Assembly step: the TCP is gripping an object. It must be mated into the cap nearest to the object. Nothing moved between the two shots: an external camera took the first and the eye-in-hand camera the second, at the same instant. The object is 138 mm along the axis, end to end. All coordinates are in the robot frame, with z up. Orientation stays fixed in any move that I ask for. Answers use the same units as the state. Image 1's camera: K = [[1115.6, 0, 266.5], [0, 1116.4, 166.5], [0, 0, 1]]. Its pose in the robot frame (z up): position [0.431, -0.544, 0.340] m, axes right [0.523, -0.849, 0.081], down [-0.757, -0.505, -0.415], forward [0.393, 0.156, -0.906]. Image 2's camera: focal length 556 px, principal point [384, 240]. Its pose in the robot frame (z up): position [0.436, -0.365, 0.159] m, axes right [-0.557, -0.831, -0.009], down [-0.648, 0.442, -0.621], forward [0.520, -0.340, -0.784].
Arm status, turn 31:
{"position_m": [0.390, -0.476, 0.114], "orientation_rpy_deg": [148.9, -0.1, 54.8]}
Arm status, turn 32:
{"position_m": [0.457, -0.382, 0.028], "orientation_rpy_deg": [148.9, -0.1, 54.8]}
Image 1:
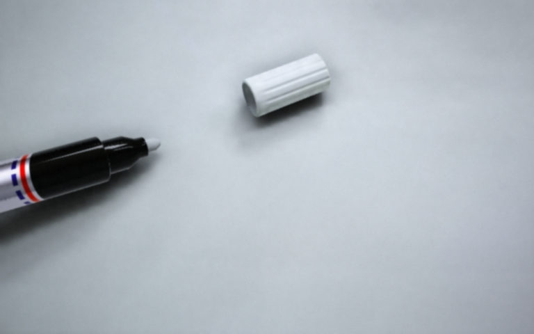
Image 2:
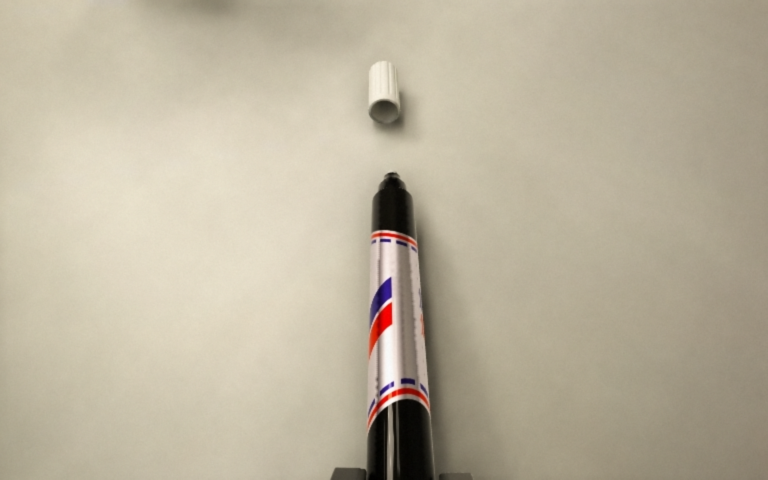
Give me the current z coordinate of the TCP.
0.028 m
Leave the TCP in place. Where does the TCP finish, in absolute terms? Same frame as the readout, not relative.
[0.457, -0.382, 0.028]
